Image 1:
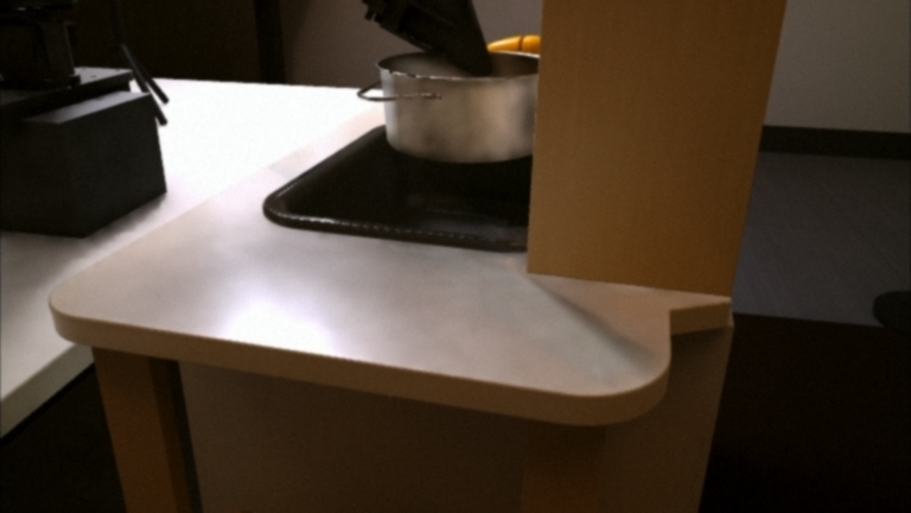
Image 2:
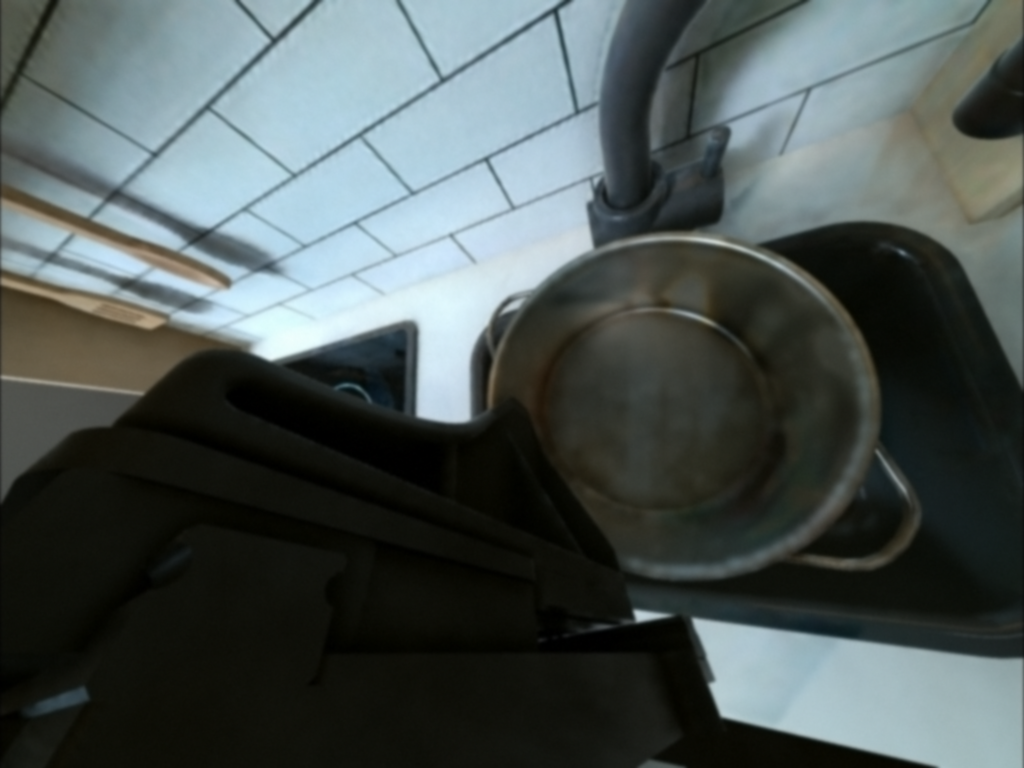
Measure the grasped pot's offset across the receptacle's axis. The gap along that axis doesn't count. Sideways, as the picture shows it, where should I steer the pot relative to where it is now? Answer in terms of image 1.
Further left
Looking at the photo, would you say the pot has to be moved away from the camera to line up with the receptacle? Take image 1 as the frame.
No
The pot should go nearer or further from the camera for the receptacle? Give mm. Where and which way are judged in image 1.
Nearer, 9 mm.
